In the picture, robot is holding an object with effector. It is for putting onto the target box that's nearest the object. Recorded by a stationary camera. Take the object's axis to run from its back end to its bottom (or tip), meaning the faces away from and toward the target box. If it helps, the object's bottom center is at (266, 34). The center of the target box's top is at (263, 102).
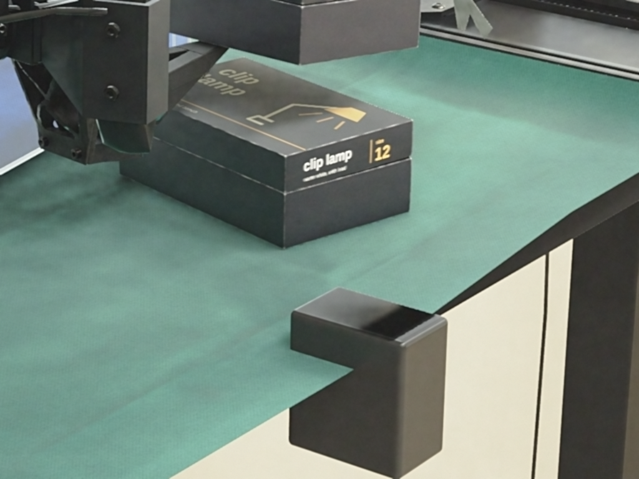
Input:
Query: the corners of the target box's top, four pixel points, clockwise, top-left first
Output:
(117, 85), (244, 56), (414, 120), (285, 154)
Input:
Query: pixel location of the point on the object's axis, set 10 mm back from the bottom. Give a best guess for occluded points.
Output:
(267, 16)
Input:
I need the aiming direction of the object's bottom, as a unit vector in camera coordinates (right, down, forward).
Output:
[-0.05, 0.96, 0.27]
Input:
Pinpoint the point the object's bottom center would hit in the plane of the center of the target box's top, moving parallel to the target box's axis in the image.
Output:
(266, 90)
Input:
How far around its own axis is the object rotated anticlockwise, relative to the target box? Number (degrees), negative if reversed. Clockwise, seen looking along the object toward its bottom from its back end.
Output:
+4
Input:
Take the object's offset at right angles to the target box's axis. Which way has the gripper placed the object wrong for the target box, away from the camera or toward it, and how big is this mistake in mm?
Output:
Away from the camera, 21 mm.
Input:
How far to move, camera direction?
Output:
21 mm toward the camera.
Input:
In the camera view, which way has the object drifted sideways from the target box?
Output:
To the right
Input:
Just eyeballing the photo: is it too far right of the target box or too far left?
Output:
It's too far right.
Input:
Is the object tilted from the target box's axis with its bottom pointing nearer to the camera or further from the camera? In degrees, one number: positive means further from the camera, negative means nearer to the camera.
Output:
-6
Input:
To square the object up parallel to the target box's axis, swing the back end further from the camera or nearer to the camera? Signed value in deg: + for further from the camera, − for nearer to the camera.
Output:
-6
